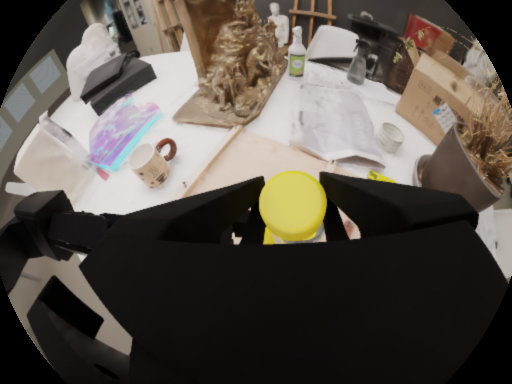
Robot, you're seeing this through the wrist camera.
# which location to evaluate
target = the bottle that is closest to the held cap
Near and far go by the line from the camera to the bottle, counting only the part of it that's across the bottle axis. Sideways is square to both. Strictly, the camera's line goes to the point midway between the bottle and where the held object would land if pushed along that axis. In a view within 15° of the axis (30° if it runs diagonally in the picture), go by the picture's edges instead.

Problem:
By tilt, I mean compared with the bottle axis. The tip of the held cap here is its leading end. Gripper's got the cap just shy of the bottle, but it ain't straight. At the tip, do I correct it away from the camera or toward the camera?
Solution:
Toward

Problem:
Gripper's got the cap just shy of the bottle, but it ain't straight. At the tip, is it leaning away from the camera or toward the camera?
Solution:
Away

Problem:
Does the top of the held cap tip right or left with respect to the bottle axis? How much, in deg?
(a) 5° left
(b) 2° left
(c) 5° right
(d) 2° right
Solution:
a

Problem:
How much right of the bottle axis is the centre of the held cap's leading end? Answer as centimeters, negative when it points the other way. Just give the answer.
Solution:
-0.62

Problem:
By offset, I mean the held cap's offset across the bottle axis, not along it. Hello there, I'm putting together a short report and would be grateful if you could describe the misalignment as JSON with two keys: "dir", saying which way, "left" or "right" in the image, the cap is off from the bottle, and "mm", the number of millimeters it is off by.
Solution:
{"dir": "left", "mm": 6.2}
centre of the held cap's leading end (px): [293, 211]
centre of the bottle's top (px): [302, 220]
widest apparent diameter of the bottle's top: 47 px
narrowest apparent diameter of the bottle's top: 44 px
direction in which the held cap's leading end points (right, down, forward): [0.23, 0.35, 0.91]
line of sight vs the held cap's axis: 15°
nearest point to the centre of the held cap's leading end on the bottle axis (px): [304, 217]
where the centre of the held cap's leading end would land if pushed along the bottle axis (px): [292, 214]
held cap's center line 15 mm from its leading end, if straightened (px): [297, 198]
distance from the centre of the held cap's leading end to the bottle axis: 0.63 cm
